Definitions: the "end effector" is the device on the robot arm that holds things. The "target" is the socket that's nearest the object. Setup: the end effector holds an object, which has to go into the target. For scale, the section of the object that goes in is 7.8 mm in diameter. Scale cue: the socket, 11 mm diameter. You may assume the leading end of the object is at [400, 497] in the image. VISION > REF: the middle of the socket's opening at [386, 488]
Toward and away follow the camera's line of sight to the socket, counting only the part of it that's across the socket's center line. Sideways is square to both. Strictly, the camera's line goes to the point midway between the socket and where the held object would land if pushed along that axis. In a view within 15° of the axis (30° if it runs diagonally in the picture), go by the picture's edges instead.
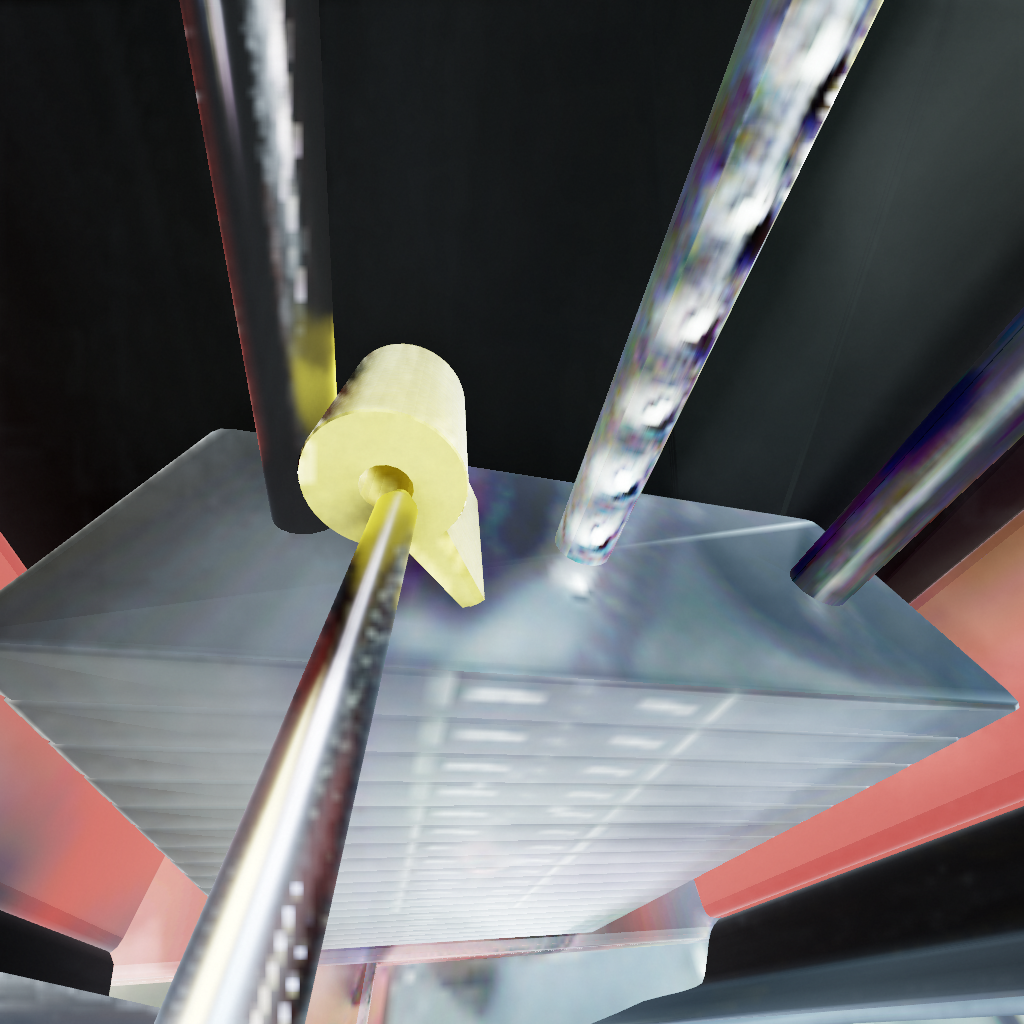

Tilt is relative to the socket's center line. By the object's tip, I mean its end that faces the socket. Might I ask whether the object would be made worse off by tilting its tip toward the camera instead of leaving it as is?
No
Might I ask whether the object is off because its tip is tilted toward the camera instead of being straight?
No
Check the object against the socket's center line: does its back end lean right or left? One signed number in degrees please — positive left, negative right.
3
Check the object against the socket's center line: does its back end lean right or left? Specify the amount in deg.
left, 3 deg
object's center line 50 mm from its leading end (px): [318, 754]
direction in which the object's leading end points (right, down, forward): [-0.10, -0.50, 0.86]
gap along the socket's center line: 3.0 mm
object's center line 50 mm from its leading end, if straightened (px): [342, 781]
